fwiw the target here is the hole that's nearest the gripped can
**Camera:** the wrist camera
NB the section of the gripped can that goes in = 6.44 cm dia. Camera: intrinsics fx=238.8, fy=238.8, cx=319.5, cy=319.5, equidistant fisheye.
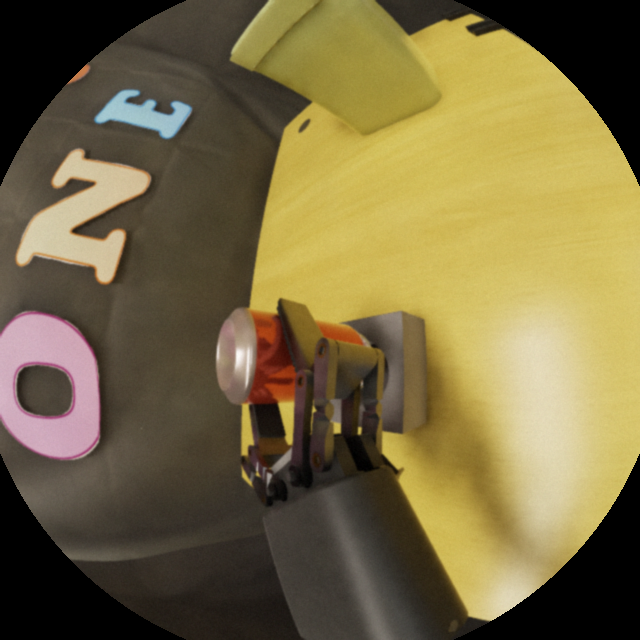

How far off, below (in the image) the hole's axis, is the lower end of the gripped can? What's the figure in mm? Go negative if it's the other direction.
-11.4
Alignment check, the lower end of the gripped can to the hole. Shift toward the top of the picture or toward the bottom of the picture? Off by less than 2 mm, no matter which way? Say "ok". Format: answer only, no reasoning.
Down
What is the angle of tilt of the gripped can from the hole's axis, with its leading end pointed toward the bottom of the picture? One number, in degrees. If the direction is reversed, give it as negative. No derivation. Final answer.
0
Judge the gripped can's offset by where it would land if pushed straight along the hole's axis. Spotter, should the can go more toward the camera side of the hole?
No
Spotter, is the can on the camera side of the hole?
Yes
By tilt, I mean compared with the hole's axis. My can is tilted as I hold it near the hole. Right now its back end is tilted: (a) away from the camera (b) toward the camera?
a
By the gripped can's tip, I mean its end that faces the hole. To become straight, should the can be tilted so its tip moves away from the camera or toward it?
It should be tilted so its tip moves away from the camera.
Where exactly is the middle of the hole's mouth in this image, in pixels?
(360, 373)
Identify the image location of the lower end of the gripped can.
(351, 361)
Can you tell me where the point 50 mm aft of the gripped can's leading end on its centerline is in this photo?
(306, 359)
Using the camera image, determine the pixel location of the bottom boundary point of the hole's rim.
(359, 406)
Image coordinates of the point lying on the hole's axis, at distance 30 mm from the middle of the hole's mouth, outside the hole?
(340, 373)
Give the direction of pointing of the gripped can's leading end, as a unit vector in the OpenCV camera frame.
[0.79, 0.14, 0.60]
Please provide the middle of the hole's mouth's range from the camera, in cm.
24.5 cm
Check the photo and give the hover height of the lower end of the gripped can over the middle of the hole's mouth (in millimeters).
25.7 mm
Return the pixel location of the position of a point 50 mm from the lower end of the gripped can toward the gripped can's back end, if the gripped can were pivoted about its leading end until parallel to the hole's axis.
(308, 359)
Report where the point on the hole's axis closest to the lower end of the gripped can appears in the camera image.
(343, 373)
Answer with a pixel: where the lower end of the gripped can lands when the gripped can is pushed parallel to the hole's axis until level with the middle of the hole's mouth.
(368, 362)
